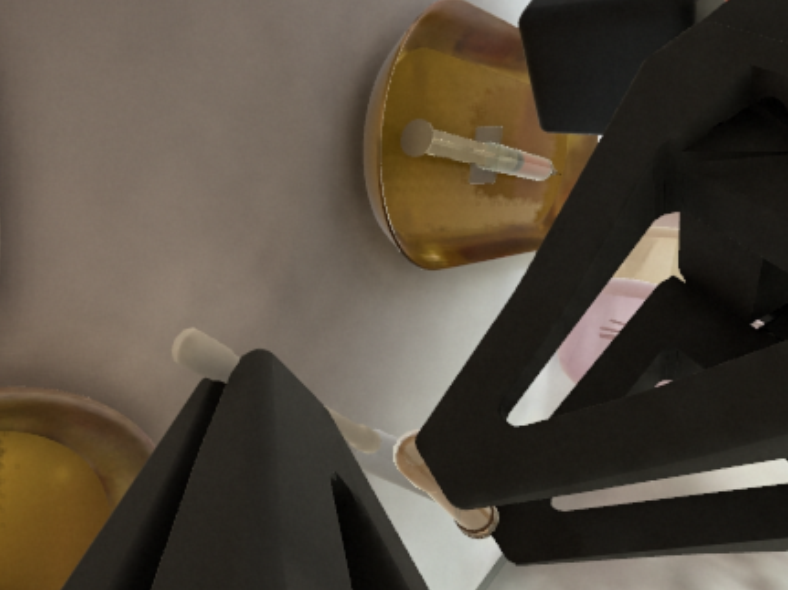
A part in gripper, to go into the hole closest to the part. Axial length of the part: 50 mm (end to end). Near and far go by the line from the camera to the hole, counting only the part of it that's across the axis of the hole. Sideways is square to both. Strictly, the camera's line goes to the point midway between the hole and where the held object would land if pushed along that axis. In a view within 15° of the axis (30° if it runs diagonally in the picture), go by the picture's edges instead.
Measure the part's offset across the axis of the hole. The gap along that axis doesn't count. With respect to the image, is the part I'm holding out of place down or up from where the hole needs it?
down
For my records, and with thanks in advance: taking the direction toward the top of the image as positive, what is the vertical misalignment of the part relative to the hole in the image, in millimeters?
-4.1 mm
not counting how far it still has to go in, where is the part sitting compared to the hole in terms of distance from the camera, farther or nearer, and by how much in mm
farther, 2.0 mm
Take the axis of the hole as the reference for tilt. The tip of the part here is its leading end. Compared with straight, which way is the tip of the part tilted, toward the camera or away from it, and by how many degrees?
Away from the camera, 13°
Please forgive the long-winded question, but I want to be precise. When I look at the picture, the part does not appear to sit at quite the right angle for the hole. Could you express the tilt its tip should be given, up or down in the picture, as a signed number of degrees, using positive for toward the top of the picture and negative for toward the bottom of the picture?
-5°
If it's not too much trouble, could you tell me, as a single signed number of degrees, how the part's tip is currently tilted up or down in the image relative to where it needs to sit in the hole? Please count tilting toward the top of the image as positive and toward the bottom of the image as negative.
+5°
